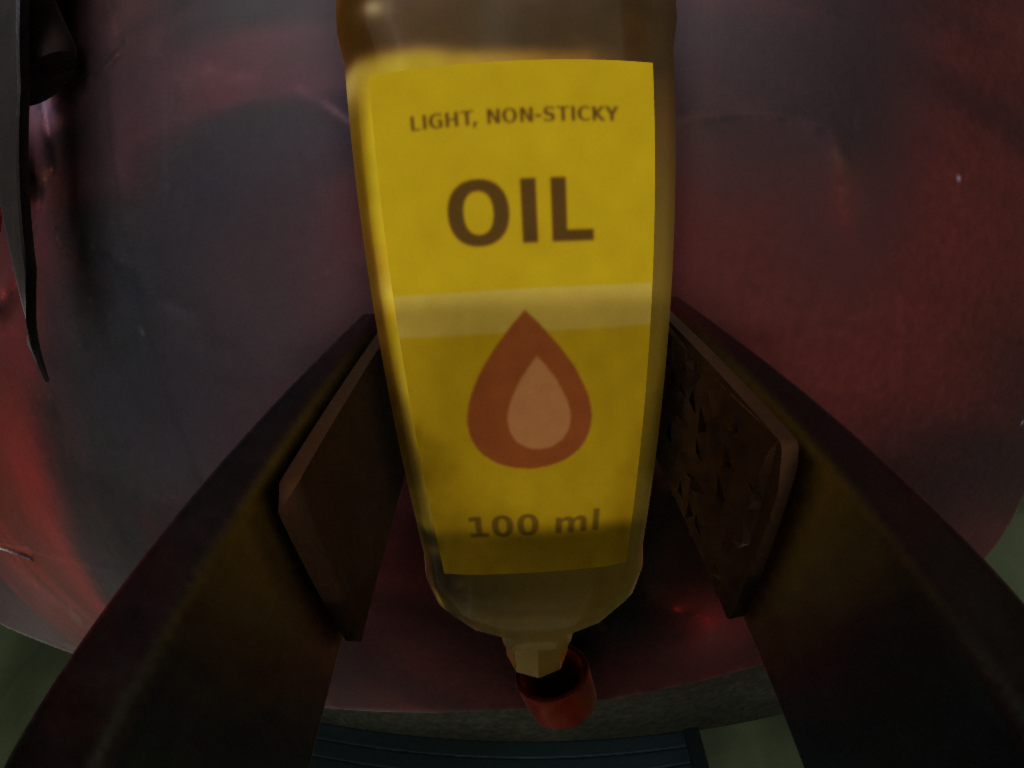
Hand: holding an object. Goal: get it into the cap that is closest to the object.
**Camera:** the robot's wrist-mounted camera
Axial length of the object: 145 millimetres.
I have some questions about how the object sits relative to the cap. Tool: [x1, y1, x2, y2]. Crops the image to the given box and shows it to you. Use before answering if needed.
[370, 518, 620, 768]
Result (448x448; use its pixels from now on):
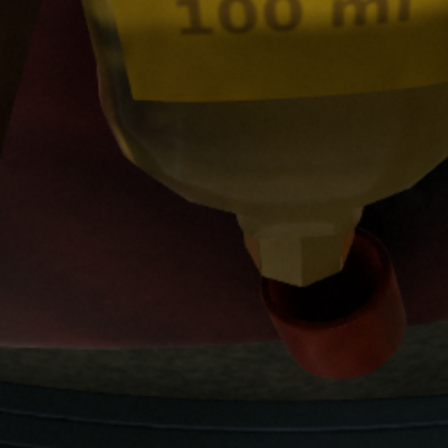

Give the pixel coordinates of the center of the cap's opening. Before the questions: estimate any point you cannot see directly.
(324, 274)

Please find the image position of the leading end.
(299, 241)

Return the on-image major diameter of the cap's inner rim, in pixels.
115 px

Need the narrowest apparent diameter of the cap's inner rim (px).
90 px

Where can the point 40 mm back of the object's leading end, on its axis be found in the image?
(292, 63)

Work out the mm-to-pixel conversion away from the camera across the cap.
5.3

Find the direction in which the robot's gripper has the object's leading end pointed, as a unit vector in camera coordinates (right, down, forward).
[0.05, 0.88, 0.46]

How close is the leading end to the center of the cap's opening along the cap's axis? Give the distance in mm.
7.6 mm

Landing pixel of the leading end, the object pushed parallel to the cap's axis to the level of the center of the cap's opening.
(309, 267)

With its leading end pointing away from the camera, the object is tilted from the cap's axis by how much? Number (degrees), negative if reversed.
6

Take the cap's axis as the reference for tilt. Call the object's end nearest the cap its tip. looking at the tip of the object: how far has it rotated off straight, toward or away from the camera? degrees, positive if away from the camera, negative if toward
+6°

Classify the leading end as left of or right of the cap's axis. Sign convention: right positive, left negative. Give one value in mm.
-1.6

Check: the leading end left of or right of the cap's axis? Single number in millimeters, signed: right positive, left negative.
-1.6

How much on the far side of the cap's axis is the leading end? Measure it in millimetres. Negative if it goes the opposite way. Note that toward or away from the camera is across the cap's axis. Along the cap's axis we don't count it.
2.1

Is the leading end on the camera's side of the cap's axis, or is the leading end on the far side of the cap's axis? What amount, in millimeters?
far side, 2.1 mm
